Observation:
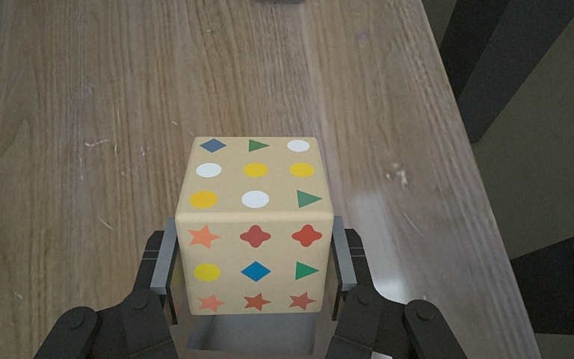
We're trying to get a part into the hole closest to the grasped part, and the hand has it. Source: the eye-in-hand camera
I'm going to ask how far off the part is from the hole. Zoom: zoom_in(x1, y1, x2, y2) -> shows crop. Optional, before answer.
zoom_in(20, 29, 350, 359)
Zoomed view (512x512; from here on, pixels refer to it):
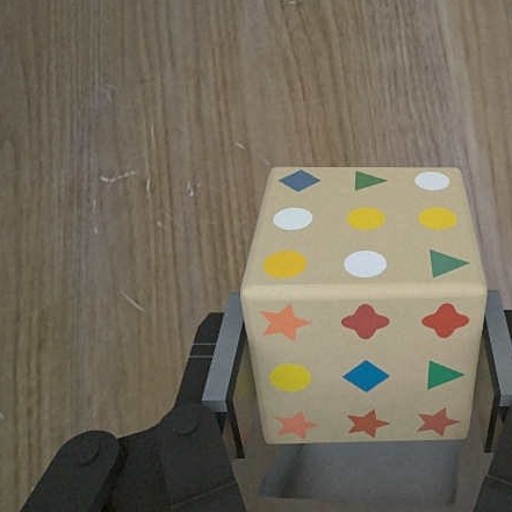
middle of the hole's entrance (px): [371, 442]
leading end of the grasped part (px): [367, 368]
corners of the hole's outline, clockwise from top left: [308, 393], [463, 399], [455, 507], [254, 496]
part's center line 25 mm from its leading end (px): [367, 309]
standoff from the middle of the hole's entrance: 28.7 mm
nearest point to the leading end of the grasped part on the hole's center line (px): [367, 363]
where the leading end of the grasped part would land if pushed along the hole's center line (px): [371, 447]
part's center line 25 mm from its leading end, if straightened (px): [363, 294]

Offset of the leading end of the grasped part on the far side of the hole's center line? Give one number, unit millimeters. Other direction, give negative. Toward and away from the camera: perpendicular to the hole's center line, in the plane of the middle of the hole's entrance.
-2.9

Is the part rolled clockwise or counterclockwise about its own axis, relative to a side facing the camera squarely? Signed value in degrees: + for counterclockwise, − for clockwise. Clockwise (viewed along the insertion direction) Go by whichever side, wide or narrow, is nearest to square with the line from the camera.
-1

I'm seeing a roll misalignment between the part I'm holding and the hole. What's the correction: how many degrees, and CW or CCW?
10° CW

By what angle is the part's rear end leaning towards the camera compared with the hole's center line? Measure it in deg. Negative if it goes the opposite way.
21

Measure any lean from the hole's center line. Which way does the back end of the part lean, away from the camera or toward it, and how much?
Toward the camera, 21 degrees.

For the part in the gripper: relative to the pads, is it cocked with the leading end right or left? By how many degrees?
0 degrees
